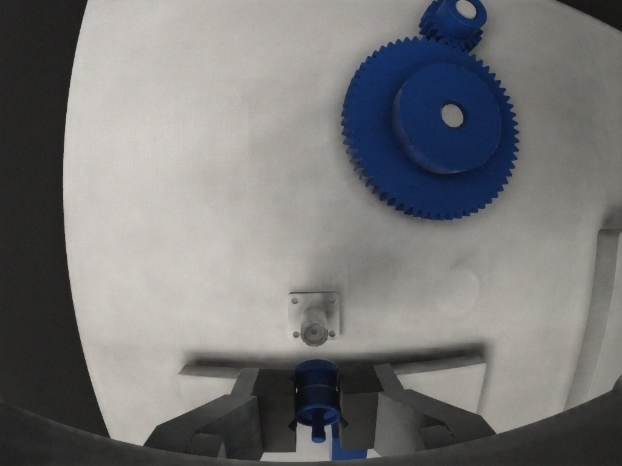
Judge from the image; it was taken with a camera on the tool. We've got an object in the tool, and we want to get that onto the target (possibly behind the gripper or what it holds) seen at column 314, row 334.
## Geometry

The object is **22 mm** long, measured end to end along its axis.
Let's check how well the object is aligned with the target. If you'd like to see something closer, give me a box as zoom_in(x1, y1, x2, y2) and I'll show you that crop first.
zoom_in(220, 260, 390, 430)
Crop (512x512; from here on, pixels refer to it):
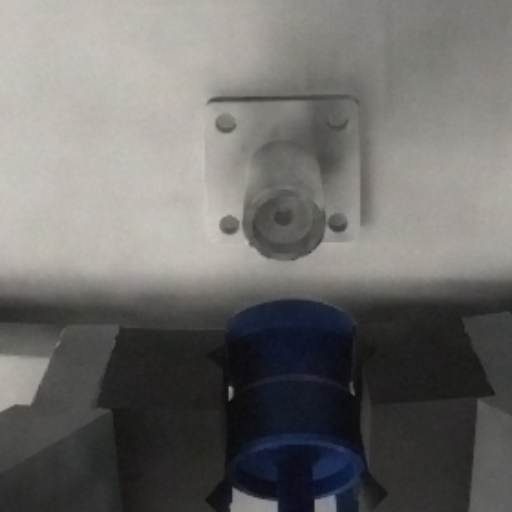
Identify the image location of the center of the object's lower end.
[289, 338]
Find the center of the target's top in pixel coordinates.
[284, 225]
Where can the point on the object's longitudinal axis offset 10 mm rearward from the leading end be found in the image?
[292, 427]
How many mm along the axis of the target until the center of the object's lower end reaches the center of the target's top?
7 mm
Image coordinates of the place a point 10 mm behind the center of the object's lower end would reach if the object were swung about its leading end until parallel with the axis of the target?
[290, 395]
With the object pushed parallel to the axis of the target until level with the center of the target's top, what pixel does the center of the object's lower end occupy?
[288, 303]
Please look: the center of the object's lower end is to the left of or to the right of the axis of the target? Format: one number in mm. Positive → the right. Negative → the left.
0
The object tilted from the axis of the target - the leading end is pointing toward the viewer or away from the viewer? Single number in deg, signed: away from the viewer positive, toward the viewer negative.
-24
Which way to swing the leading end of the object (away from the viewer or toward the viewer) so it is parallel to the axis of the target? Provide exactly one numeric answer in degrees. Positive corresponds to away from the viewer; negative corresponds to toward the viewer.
24
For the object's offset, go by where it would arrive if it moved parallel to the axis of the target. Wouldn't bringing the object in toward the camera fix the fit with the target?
Yes
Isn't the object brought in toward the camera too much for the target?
No
